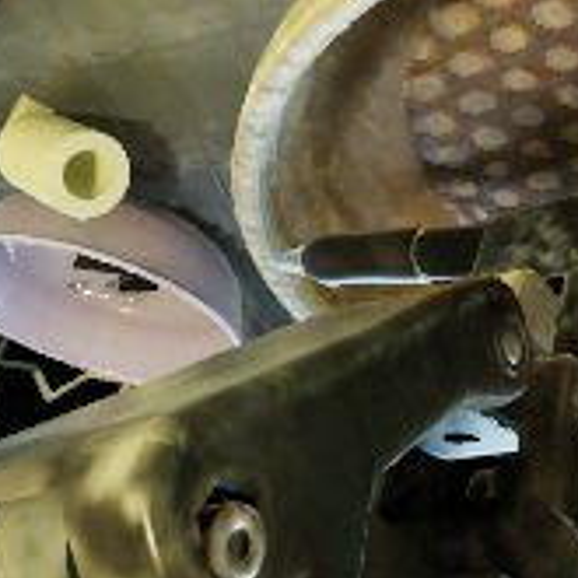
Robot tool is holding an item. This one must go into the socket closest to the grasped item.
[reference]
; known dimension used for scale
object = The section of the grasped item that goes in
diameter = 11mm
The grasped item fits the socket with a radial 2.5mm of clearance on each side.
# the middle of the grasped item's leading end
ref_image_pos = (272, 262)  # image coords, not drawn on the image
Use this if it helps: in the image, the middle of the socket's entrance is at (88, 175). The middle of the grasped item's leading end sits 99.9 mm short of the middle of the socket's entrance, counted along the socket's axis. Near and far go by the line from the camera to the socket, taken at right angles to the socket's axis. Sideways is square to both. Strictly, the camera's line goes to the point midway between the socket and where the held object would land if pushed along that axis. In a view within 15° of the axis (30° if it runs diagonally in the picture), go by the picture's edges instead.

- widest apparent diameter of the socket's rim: 52 px
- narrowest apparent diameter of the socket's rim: 49 px
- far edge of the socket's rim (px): (110, 185)
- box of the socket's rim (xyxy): [62, 149, 113, 200]
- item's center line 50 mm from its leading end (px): (438, 253)
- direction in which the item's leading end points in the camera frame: [-0.76, 0.04, 0.65]
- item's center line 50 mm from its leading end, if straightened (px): (420, 331)
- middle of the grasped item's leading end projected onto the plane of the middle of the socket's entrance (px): (87, 175)
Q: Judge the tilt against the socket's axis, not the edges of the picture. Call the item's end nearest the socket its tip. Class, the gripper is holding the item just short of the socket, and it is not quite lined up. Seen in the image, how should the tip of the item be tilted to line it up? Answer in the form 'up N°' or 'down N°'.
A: up 18°
